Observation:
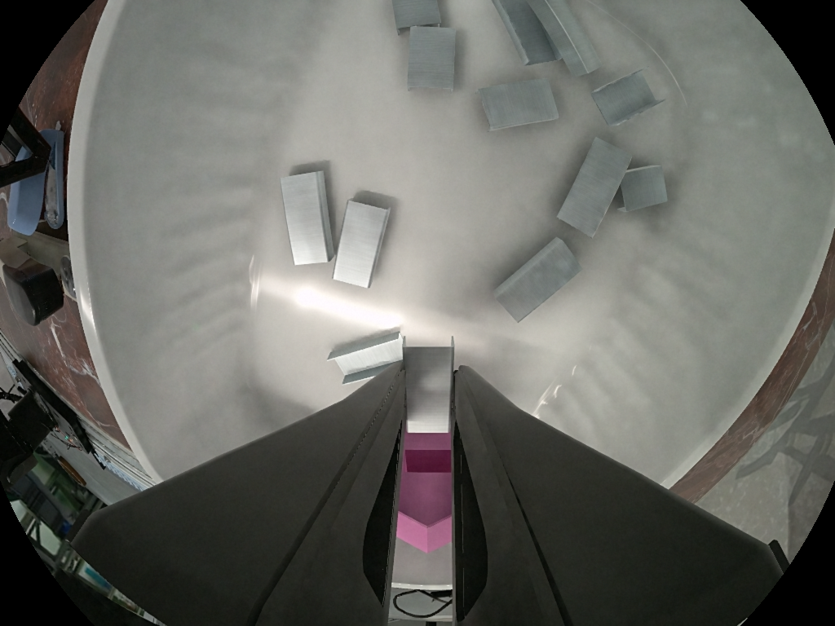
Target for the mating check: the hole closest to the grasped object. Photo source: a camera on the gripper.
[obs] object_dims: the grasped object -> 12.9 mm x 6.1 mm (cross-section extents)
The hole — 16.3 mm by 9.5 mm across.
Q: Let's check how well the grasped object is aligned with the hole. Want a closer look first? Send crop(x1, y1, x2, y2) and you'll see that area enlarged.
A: crop(330, 290, 550, 510)
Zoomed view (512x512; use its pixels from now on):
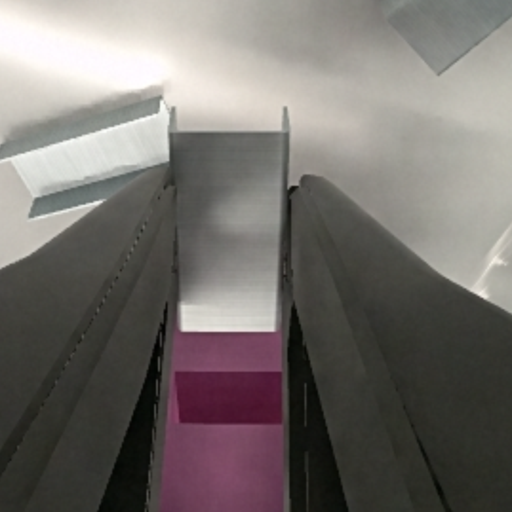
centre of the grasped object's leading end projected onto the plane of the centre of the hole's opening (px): (229, 385)
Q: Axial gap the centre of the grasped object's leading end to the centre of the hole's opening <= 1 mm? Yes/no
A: no
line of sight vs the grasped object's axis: 46.9 degrees
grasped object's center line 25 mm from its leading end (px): (229, 150)
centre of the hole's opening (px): (229, 397)
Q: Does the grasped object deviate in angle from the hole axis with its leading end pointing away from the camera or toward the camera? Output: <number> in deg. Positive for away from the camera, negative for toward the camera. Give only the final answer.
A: -4.8
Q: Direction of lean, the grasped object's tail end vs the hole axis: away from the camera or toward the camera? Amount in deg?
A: away, 4.8 degrees
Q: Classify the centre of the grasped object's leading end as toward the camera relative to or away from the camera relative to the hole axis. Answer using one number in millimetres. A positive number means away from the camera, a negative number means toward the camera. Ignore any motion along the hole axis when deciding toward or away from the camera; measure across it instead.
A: 2.2
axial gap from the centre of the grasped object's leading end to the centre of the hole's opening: 15.4 mm
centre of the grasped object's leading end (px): (229, 315)
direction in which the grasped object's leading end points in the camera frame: [0.02, 0.93, 0.38]
